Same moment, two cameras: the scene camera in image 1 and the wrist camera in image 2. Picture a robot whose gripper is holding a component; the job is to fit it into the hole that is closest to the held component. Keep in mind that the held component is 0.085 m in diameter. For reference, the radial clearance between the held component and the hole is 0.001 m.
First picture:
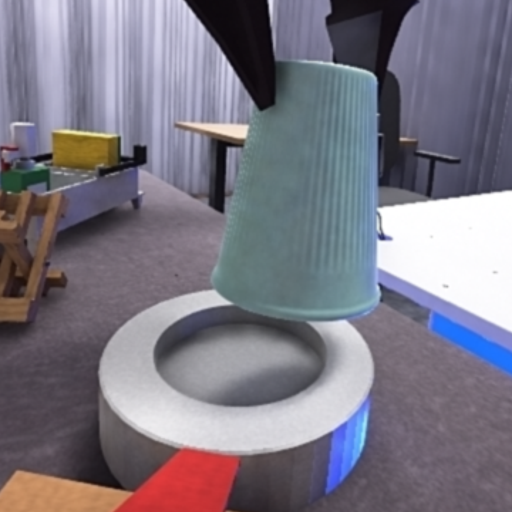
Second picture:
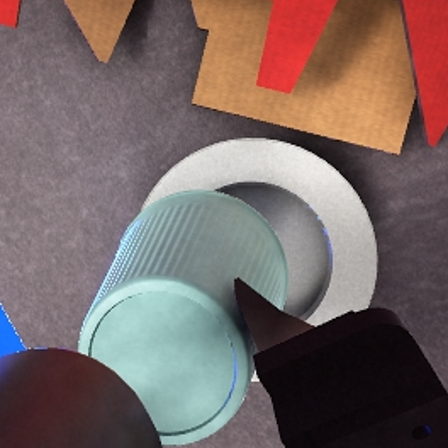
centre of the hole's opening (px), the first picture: [242, 345]
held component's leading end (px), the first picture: [295, 284]
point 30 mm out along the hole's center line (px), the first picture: [246, 291]
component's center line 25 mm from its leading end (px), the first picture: [301, 236]
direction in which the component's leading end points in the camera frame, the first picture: [-0.11, 0.99, 0.12]
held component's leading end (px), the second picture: [200, 275]
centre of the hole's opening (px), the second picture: [250, 261]
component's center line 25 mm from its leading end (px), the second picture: [193, 290]
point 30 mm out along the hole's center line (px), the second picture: [251, 271]
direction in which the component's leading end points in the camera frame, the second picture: [0.16, -0.13, 0.98]
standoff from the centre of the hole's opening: 3.3 cm
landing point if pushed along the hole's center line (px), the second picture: [205, 264]
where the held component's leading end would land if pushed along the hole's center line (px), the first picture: [290, 343]
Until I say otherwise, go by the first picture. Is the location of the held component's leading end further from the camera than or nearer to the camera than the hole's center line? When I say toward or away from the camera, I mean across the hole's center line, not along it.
further
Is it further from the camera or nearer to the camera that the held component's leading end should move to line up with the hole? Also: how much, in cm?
0.4 cm nearer
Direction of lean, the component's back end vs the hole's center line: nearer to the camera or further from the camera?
further
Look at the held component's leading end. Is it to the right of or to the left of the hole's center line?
right
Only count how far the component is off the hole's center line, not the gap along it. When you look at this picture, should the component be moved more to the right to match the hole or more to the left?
left
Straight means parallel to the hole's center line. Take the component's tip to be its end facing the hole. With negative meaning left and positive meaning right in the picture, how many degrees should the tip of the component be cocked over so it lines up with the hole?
2°
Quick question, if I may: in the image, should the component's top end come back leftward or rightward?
It should come back 2° leftward.
